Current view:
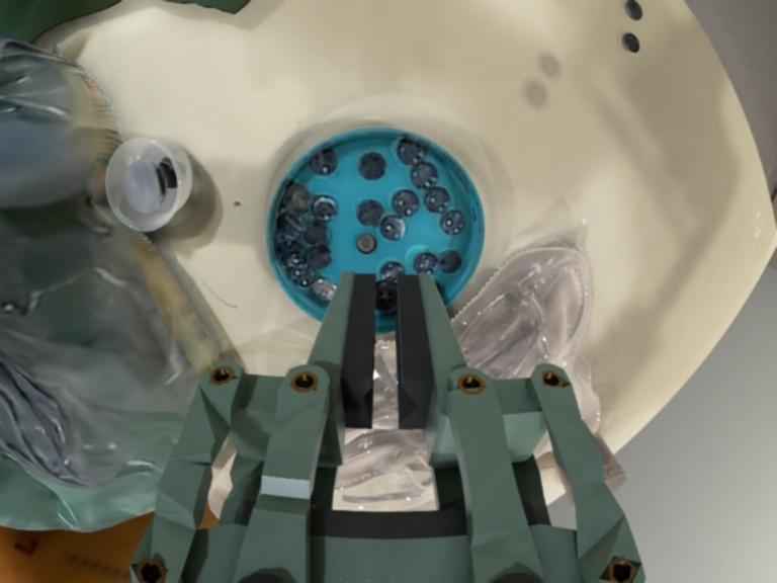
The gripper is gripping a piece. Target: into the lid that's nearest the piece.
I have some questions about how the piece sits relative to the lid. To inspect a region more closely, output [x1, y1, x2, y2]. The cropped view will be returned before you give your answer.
[140, 60, 550, 470]
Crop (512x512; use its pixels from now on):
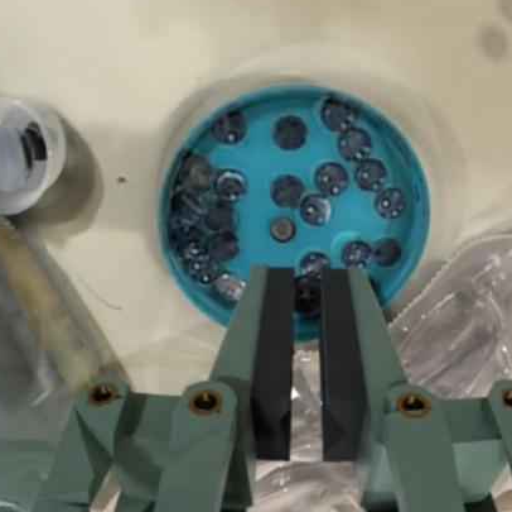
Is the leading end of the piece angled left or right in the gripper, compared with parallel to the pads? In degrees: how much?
0°
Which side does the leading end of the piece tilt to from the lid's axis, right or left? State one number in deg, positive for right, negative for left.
6
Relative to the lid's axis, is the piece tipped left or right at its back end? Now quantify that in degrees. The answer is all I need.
Left, 6°
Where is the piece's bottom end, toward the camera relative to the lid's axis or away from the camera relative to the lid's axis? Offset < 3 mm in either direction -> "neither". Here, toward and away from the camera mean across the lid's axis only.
Away
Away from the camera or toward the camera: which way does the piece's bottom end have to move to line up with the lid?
Toward
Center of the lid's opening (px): (296, 228)
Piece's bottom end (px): (307, 291)
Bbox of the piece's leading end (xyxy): [284, 272, 329, 309]
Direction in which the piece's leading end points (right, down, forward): [0.00, -0.56, 0.83]
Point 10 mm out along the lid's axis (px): (298, 238)
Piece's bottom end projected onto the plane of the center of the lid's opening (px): (298, 245)
